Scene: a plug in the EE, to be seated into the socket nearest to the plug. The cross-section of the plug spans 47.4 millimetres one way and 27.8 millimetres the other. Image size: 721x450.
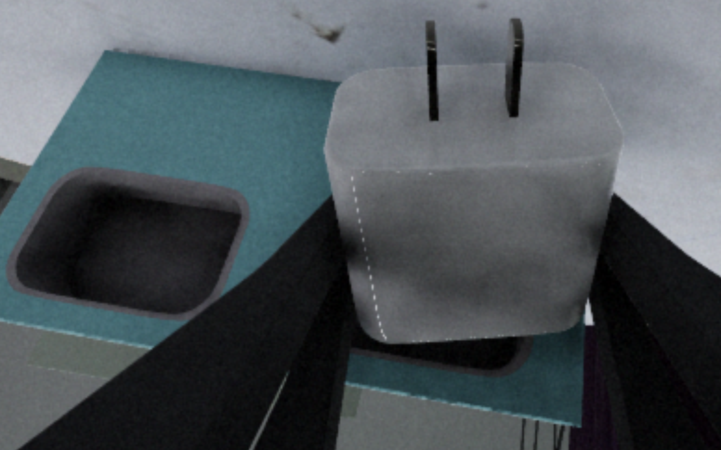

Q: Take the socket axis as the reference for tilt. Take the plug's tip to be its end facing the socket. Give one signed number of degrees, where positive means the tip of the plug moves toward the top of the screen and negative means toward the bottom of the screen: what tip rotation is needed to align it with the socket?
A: 23
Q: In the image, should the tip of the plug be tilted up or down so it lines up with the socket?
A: up
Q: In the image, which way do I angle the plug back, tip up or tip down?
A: Tip up
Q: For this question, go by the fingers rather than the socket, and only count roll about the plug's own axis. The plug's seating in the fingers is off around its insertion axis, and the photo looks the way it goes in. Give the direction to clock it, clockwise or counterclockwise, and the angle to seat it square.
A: clockwise, 3°
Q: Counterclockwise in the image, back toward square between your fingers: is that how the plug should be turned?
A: No
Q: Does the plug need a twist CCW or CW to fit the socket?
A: It needs a 13° twist CW.
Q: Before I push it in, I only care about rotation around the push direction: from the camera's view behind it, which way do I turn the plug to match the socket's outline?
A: Clockwise
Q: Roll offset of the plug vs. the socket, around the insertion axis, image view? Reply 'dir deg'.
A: ccw 13
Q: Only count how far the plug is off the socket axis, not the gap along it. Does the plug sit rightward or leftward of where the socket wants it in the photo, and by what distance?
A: Rightward, 11.2 mm
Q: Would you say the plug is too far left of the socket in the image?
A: No
